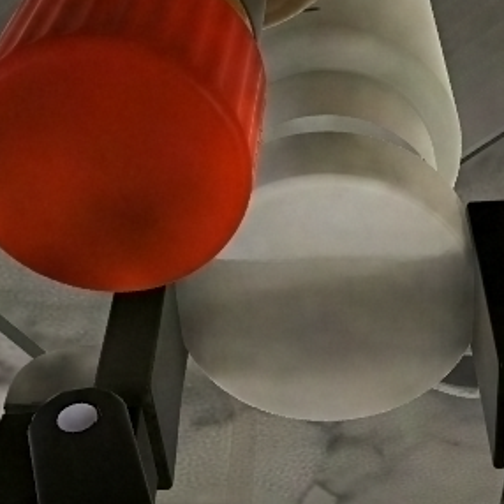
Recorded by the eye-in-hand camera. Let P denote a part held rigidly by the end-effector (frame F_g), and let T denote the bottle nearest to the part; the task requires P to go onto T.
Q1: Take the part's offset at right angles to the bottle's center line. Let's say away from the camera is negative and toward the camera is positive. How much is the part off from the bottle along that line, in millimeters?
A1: +3.3 mm

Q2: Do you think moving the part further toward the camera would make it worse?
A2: Yes
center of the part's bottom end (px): [328, 258]
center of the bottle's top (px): [328, 219]
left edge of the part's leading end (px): [180, 261]
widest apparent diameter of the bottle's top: 233 px
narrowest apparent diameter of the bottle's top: 195 px
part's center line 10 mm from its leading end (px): [329, 295]
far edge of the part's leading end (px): [329, 370]
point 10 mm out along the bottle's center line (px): [328, 251]
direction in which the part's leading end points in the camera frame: [-0.07, -0.57, 0.82]
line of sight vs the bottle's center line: 32°
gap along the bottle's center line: 17.0 mm
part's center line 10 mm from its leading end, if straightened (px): [328, 295]
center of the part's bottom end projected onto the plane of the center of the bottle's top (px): [327, 203]
